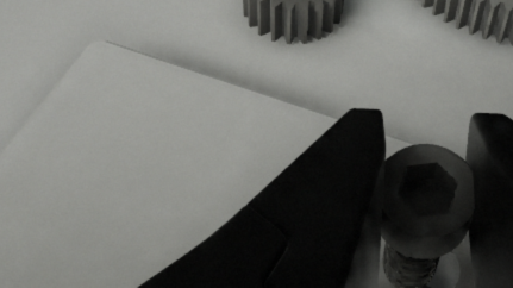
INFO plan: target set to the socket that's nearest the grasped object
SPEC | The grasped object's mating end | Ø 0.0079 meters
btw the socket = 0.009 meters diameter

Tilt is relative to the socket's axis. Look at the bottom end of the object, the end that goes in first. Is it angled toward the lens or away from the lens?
away
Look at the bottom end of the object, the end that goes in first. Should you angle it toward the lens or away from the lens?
toward
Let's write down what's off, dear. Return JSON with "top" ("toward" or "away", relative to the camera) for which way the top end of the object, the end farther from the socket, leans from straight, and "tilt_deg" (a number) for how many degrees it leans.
{"top": "toward", "tilt_deg": 11}
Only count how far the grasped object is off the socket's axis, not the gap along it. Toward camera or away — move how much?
5.1 mm away from the camera.
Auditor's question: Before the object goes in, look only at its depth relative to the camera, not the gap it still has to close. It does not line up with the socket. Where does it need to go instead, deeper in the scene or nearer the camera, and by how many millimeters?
Deeper in the scene, 5.1 mm
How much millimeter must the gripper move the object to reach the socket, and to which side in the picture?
3.4 mm to the right
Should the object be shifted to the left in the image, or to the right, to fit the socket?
It should be shifted to the right.
